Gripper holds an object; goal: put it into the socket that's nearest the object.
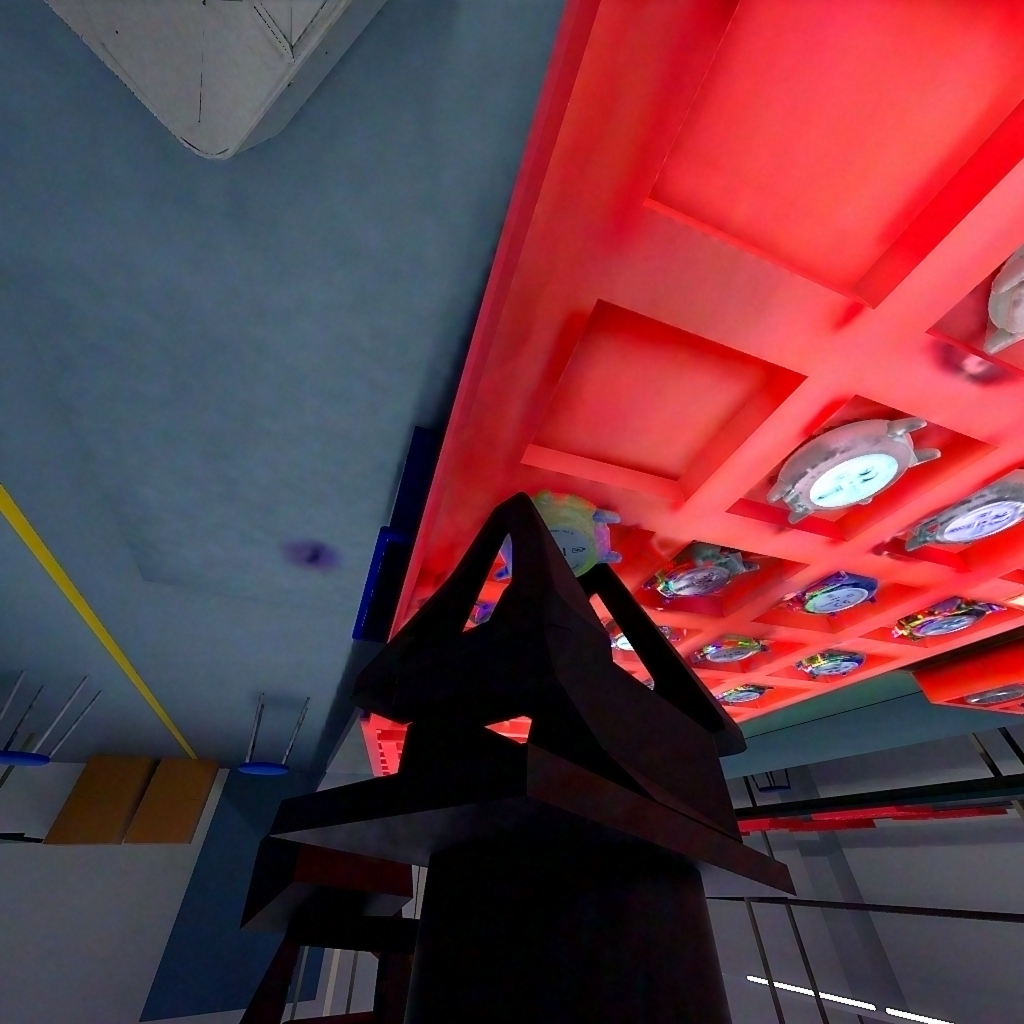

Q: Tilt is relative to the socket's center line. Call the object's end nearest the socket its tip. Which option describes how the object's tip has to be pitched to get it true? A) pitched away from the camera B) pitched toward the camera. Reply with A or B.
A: B
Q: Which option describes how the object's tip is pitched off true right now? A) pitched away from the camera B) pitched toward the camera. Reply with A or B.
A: A
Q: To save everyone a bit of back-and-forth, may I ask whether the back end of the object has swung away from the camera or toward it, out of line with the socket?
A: Toward
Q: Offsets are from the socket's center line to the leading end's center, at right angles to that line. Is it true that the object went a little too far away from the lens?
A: No
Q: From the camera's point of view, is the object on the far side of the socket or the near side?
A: The near side
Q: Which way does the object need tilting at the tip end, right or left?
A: Right
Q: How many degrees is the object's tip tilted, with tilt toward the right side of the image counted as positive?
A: -2°
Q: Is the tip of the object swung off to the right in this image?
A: No.
